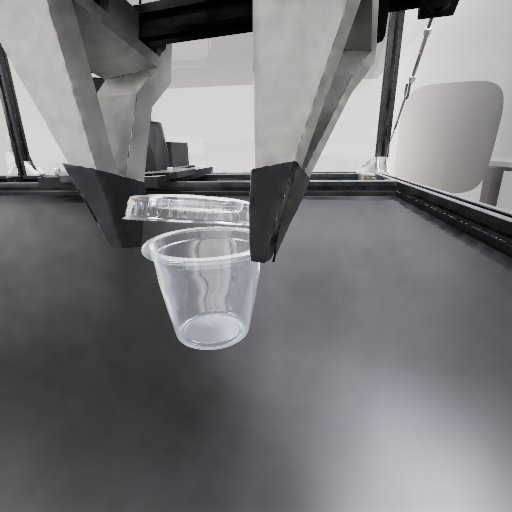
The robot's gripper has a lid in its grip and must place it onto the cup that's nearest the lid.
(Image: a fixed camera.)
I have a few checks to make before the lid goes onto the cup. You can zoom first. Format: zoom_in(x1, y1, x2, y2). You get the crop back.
zoom_in(70, 80, 350, 360)
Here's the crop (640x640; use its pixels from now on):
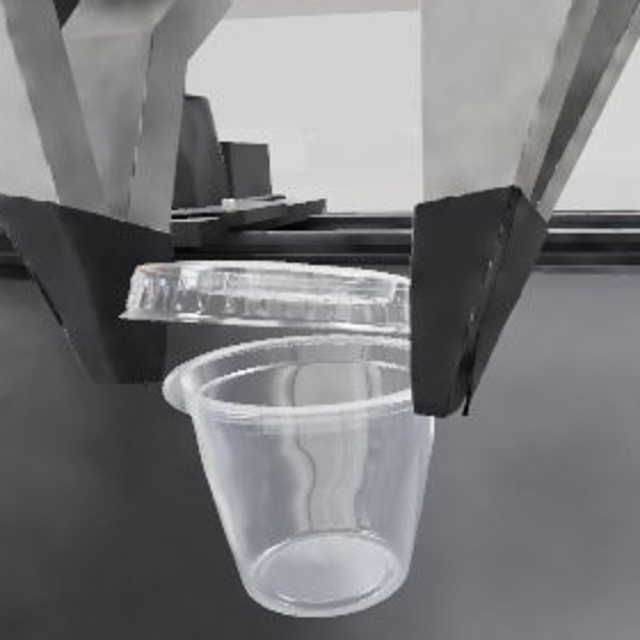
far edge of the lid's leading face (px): (288, 326)
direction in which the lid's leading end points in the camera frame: [-0.06, 0.99, 0.10]
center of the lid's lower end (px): (289, 327)
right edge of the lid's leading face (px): (444, 335)
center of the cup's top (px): (314, 366)
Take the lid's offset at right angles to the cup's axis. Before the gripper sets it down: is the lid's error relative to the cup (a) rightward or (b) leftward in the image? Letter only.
b
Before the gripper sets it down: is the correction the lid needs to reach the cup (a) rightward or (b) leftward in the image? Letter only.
a
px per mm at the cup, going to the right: 6.7
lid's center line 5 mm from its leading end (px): (291, 293)
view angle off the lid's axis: 90 degrees
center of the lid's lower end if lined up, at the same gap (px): (311, 327)
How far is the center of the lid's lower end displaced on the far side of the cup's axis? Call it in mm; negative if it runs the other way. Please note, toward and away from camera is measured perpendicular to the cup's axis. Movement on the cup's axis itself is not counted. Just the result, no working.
1
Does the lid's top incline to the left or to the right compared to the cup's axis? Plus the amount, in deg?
right, 6 degrees
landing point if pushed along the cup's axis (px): (292, 365)
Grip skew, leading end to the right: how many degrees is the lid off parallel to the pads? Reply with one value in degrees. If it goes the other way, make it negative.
0
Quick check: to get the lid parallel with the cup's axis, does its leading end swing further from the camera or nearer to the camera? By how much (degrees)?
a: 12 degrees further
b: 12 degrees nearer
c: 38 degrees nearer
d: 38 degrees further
a
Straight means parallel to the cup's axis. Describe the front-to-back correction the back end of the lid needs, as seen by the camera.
Leaning toward the camera
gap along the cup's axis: 6 mm
